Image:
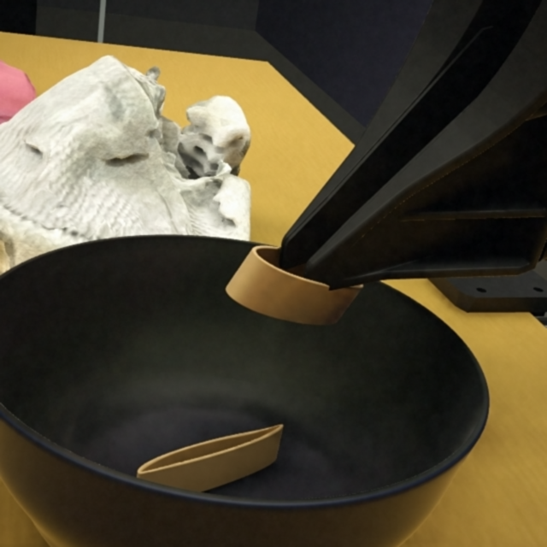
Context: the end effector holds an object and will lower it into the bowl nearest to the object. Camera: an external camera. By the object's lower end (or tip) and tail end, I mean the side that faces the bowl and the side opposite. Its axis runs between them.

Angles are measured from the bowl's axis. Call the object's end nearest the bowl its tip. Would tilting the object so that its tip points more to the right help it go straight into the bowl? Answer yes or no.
yes
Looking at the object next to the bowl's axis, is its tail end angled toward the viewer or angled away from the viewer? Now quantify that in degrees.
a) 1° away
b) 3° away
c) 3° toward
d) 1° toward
b
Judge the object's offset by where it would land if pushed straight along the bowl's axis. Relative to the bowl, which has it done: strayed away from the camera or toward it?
toward
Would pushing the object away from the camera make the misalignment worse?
No
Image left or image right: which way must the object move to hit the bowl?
Image left
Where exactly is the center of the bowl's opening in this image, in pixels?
[233, 335]
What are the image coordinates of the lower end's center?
[282, 305]
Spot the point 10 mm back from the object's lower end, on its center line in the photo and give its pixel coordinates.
[299, 281]
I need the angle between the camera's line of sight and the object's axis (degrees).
70°
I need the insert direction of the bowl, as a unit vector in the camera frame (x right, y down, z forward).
[-0.16, 0.90, 0.40]
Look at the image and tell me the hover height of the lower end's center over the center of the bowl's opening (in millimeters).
15.1 mm
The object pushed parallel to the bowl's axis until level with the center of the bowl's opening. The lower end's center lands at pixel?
[274, 346]
